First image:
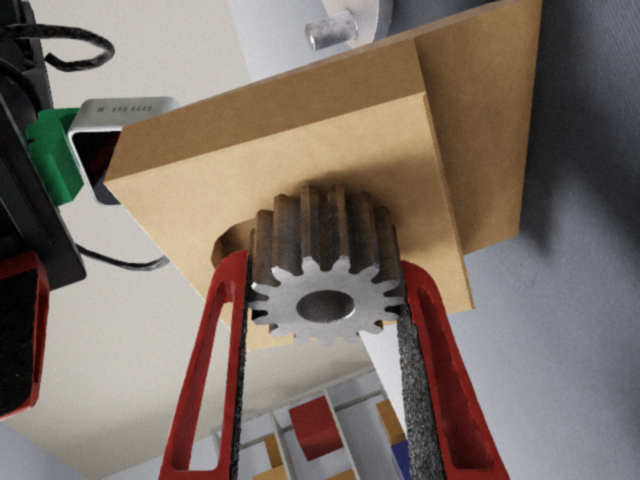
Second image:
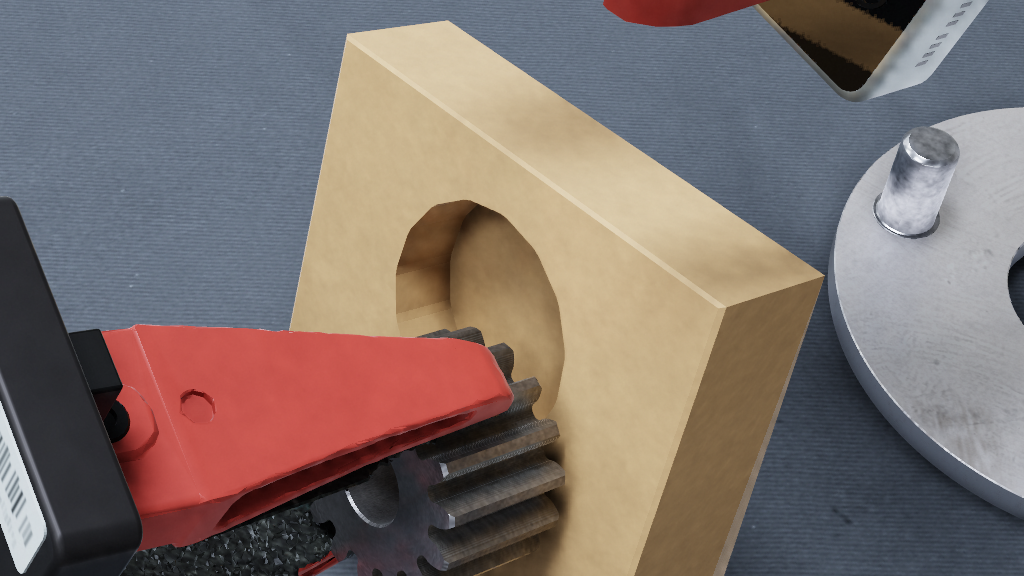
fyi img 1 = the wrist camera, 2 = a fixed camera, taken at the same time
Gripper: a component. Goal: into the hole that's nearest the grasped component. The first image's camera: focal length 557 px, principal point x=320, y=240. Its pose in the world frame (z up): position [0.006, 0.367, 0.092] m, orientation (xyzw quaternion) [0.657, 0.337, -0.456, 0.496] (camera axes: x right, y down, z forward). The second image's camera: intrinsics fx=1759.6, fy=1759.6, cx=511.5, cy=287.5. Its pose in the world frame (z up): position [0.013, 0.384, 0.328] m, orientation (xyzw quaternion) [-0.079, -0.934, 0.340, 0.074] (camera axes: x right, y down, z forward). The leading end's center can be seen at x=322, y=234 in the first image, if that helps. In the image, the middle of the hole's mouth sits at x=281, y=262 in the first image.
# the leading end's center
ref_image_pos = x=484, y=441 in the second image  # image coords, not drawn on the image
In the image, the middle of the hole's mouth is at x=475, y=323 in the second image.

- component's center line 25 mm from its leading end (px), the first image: x=326, y=305
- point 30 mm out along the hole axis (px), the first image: x=277, y=346
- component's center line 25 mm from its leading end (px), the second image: x=371, y=481
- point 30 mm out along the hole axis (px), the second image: x=340, y=362
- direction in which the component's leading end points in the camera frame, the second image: [0.74, -0.20, 0.64]
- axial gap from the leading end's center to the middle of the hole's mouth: 2.4 mm
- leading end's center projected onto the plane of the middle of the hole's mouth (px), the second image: x=494, y=438
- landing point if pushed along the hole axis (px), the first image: x=322, y=228
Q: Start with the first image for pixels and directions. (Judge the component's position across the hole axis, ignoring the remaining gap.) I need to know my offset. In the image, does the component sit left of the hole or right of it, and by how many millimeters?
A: Right of it, 12.5 mm
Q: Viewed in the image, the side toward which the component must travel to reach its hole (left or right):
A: Left
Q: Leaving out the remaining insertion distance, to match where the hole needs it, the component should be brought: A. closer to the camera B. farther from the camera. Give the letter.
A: B
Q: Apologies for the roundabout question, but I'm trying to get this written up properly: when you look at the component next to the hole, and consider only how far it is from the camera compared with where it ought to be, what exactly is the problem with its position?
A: It's too close to the camera
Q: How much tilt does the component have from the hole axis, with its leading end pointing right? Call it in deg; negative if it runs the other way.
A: -1.1
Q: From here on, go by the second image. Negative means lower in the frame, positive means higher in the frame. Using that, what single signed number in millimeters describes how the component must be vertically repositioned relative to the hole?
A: +20.2 mm
